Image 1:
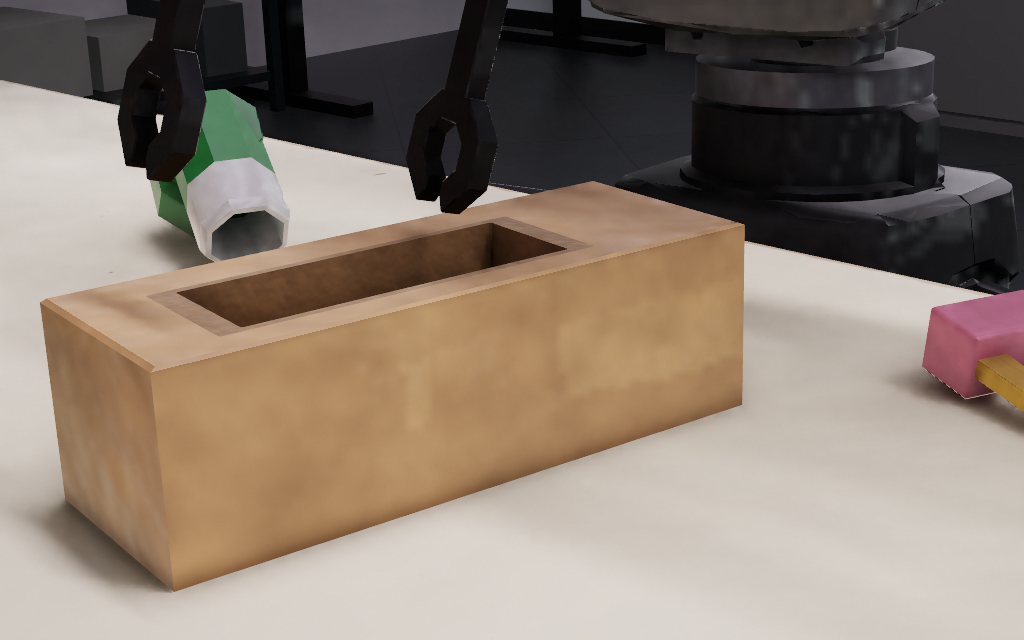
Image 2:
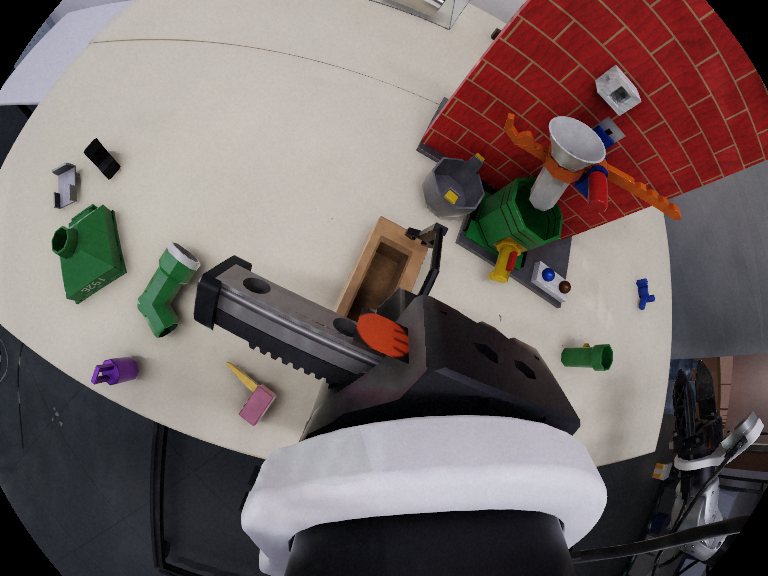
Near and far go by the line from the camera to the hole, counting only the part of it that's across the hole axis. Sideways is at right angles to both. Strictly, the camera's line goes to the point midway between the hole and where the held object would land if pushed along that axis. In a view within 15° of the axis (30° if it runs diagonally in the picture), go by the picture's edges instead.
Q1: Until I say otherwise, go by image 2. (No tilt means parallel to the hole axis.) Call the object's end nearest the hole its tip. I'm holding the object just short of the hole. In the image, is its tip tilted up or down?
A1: Up
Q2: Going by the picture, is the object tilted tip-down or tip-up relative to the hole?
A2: tip-up
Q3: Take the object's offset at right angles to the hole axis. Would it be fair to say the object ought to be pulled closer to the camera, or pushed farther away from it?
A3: pulled
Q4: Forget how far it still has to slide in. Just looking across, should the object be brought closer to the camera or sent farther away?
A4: closer
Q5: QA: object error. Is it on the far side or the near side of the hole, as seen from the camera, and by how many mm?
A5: Far side, 12 mm
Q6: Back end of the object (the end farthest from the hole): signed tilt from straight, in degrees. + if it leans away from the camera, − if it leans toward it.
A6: -16°
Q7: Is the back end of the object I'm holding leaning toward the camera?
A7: Yes.
